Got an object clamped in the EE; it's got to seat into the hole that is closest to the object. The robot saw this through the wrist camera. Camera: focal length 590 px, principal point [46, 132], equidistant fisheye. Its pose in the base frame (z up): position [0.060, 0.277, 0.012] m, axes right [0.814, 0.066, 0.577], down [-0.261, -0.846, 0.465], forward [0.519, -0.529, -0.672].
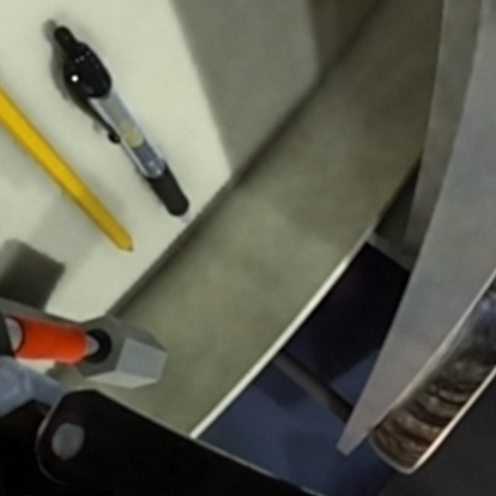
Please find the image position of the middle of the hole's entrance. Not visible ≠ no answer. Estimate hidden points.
[95, 346]

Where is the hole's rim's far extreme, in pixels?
[79, 341]

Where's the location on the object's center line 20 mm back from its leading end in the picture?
[66, 343]

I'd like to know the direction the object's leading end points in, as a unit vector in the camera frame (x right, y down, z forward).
[0.46, 0.36, 0.81]

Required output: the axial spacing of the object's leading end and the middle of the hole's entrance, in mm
1

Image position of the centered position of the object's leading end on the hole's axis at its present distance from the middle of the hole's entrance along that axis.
[93, 345]

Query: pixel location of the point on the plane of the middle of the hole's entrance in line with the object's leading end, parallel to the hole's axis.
[94, 346]

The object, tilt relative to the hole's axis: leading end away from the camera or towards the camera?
away

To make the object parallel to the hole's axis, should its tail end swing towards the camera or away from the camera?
away

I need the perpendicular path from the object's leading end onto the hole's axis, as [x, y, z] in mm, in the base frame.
[0.2, 0.2, 0.1]

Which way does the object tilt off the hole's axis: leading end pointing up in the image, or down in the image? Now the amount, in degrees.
5 degrees up

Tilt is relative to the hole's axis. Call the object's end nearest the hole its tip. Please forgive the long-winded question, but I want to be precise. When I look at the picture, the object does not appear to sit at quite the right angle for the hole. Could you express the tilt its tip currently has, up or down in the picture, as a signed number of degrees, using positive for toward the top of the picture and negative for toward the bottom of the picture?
+5°

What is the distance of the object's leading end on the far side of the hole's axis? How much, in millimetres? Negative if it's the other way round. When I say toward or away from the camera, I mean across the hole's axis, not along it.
0
